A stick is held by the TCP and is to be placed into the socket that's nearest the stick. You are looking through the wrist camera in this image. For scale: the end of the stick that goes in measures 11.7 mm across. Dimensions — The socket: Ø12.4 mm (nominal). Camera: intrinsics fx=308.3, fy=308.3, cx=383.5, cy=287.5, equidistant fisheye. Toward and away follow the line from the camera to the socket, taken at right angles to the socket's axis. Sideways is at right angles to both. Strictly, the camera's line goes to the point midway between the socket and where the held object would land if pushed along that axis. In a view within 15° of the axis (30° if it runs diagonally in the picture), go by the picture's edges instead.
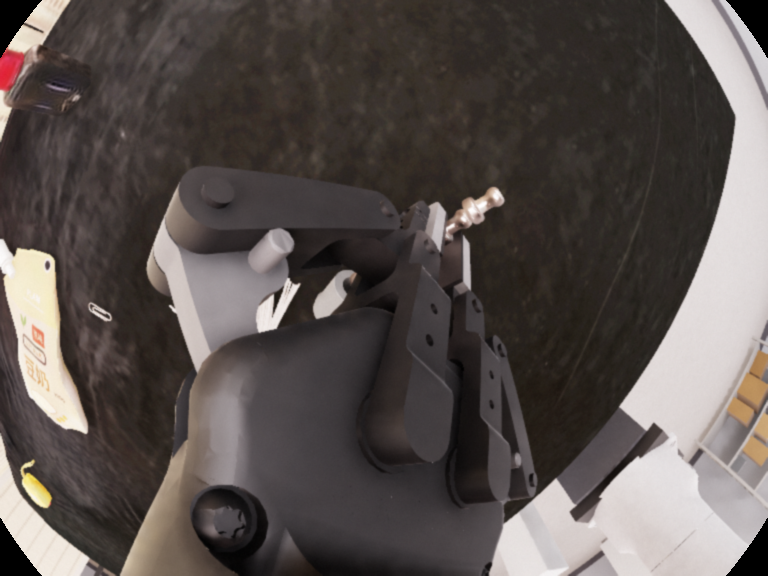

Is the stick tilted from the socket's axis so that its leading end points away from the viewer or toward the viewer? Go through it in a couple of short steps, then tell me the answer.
If it were straight, the stick would be seen about 45° from end-on
It's seen about 57° from end-on
Its tail end leans 57 - 45 = 12° away from the viewer, so its leading end points toward the viewer
Final answer: toward
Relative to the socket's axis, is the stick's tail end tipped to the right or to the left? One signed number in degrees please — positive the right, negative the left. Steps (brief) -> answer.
Leading end at (356, 285)
50 mm back along its center line: (438, 232)
If it were straight, that would be at (417, 220)
The difference has a component of 24.0 px to the right
At about 2.4 px/mm, that's 24.0 / 2.4 = 10.0 mm
Its tail end leans asin(10.0 / 50) = 12° that way, so its leading end points to the left
Final answer: 12
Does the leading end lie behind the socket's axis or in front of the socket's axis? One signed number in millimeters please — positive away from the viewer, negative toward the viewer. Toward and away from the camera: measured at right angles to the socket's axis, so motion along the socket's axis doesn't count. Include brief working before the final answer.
Leading end at (356, 285), socket at (353, 287)
Gap along the axis ≈ 2.4 mm
Pushed straight in, it lands at (354, 287)
Its miss has a component of 0.4 px away from the viewer
Scale that way ≈ 1.41 px/mm
Offset = 0.4 / 1.41 = 0.3 mm
Final answer: 0.3
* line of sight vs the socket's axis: 44°
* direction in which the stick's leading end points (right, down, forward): [-0.75, 0.46, 0.48]
